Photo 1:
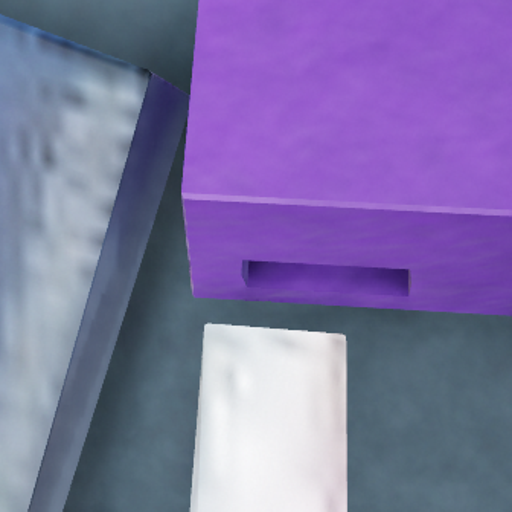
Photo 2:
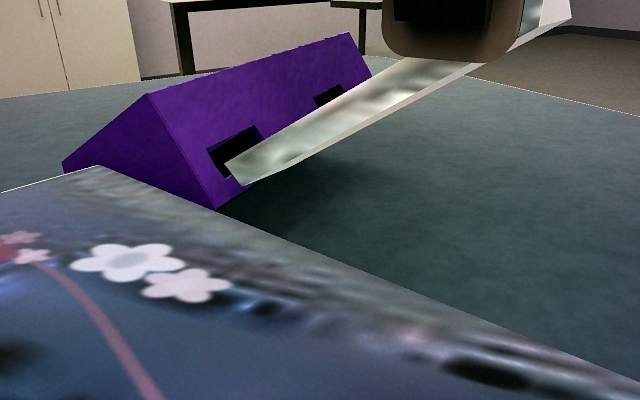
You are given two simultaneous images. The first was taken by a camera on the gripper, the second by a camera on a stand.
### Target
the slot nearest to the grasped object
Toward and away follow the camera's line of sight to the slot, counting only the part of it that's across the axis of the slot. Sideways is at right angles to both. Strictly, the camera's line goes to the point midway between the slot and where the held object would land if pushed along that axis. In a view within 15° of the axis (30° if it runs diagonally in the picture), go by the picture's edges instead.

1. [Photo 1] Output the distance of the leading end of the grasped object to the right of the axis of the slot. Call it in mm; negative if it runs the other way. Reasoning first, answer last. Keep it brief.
Leading end at [274, 337], slot at [326, 278]
Gap along the axis ≈ 6.8 mm
Pushed straight in, it lands at [276, 291]
Its miss has a component of 49.1 px left
Scale that way ≈ 7.14 px/mm
Offset = 49.1 / 7.14 = 6.9 mm
Answer: -6.9

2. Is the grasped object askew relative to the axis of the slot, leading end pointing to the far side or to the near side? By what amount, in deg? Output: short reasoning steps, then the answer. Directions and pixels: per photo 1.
If it were straight, the grasped object would be seen about 70° from end-on
It's seen about 69° from end-on
Its back end leans 70 - 69 = 1° to the near side, so its leading end points to the far side
Answer: far side, 1 deg

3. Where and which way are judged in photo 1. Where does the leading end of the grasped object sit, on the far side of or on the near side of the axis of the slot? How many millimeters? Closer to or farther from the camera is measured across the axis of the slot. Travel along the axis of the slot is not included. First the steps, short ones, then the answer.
Photo 1: leading end at [274, 337], slot at [326, 278]
Photo 2: leading end at [254, 167], slot at [240, 150]
Let g be the gap along the axis, d the offset away from photo 1's camera, and s the offset to the right in photo 1
s ≈ -6.9 mm
In photo 1 it looks 8.4 mm out along the axis: 0.92 g + 0.39 d + 0.01 s = 8.4
In photo 2 it looks 5.5 mm across the axis (down is positive): 1.0 d = 5.5
Solving: g = 6.9 mm, d = 5.5 mm
Answer: far side, 5.5 mm

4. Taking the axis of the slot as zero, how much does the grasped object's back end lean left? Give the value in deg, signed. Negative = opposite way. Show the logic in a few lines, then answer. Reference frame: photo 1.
Leading end at [274, 337]
20 mm back along its center line: [268, 480]
If it were straight, that would be at [267, 480]
The difference has a component of 1.7 px right
At about 7.56 px/mm, that's 1.7 / 7.56 = 0.2 mm
Its back end leans asin(0.2 / 20) = 1° that way, so its leading end points left
Answer: -1

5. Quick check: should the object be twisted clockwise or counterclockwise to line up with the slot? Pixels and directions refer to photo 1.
counterclockwise

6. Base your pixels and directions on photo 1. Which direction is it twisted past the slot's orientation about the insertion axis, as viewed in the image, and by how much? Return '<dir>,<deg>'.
clockwise,7
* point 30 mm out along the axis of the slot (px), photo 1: [319, 497]
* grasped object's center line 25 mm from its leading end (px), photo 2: [325, 128]
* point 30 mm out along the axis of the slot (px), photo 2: [321, 104]
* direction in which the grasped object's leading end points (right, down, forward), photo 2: [-0.74, 0.34, 0.58]
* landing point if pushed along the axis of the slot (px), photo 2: [237, 177]

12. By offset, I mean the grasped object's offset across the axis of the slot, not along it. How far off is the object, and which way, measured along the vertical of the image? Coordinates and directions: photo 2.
5.7 mm toward the bottom

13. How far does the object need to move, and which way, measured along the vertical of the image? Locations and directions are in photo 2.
5.7 mm toward the top
